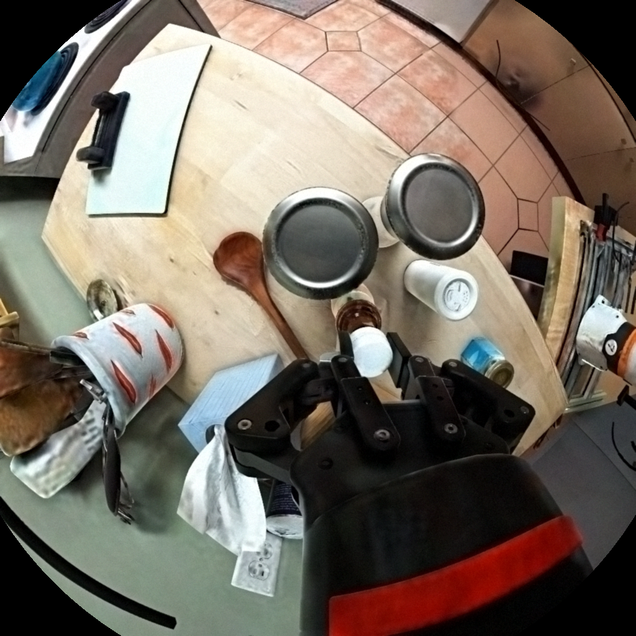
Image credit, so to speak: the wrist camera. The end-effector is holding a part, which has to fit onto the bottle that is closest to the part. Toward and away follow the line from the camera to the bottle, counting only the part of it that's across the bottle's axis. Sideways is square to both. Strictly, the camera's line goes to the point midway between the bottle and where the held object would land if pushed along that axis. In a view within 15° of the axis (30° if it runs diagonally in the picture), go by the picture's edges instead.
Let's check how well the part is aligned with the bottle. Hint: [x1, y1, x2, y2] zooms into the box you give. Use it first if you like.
[300, 300, 400, 400]
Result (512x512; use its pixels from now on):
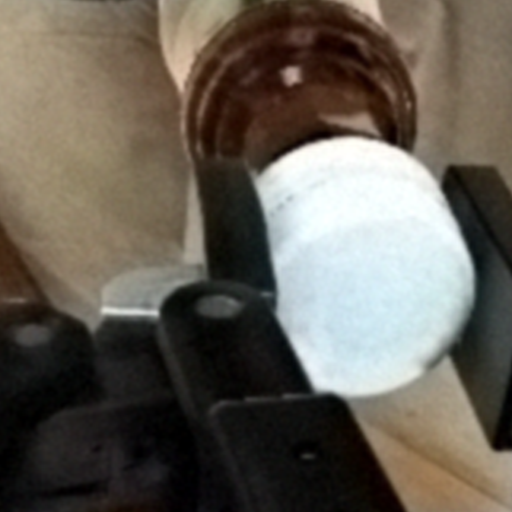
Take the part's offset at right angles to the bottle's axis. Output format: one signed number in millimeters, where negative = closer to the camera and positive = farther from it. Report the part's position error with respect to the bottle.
-5.2
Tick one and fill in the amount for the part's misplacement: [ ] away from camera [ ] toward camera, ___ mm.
Toward camera, 5.2 mm
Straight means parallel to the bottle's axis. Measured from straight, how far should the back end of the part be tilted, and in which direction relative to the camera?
5°, toward the camera
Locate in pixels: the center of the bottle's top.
(326, 195)
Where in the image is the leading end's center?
(339, 236)
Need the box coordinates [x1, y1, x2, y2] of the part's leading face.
[230, 134, 446, 329]
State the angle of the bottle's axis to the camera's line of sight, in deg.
23 degrees
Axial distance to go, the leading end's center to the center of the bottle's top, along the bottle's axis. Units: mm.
26.8 mm
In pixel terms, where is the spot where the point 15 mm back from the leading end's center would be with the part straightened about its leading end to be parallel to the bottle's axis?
(355, 285)
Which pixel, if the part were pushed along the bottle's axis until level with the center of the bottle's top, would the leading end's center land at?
(316, 165)
